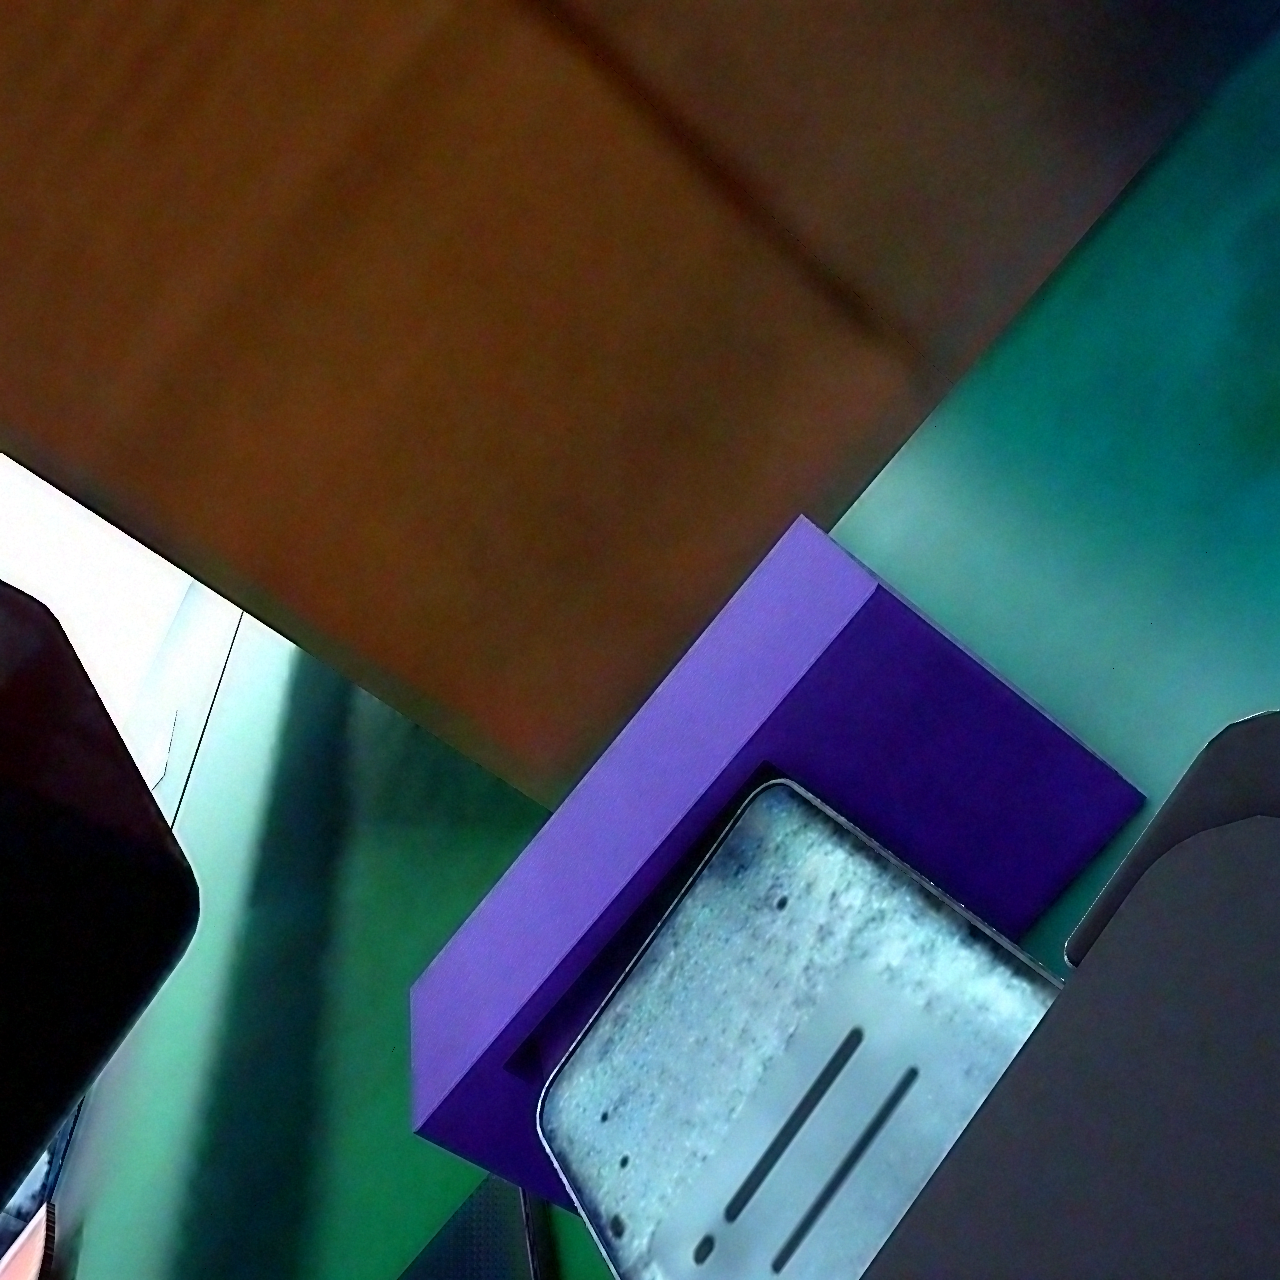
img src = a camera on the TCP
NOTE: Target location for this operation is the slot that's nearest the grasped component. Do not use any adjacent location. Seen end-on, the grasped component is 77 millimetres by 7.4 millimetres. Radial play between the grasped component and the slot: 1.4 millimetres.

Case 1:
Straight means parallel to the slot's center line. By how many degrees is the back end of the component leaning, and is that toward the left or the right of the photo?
14°, toward the right.

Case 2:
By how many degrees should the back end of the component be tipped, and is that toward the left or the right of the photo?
14°, toward the left.

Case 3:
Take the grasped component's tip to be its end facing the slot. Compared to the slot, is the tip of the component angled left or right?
Left.

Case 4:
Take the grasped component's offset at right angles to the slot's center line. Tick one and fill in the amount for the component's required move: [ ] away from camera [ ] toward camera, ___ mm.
Away from camera, 2.3 mm

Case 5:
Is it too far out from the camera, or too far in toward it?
Too far in toward the camera, 2.3 mm.

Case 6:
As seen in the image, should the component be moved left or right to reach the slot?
Left
